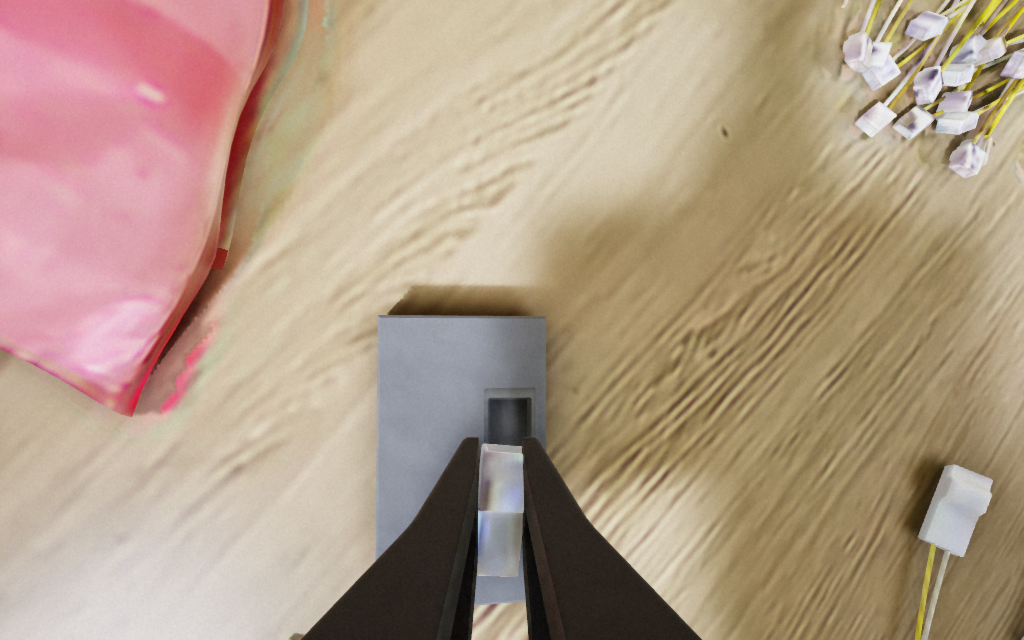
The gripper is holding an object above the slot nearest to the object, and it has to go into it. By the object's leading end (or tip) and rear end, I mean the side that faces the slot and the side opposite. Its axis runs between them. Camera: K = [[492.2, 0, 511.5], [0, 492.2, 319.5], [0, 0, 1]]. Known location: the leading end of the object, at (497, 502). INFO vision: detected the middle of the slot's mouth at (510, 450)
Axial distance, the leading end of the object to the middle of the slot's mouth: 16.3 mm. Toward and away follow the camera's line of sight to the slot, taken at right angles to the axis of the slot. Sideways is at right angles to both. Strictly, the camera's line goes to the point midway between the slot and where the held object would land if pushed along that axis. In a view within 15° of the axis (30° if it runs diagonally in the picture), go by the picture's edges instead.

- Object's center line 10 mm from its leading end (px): (502, 520)
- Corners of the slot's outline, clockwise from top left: (488, 398), (531, 397), (531, 502), (488, 505)
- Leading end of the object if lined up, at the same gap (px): (521, 467)
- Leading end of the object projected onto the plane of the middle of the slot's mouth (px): (489, 481)
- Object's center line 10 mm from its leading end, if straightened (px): (504, 519)
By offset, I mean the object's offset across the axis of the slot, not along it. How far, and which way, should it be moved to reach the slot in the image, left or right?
8.3 mm right
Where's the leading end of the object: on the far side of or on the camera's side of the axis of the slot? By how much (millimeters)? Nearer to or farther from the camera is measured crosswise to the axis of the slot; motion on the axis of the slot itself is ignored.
Far side, 4.3 mm
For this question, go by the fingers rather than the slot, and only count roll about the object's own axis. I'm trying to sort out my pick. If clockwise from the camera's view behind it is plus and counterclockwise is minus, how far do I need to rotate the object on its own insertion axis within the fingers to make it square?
-6°
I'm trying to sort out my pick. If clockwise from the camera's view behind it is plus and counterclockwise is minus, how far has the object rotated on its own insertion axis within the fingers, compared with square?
6°
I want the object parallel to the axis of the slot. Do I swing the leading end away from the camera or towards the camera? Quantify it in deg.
Away, 1°
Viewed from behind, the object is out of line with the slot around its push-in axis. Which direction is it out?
Clockwise
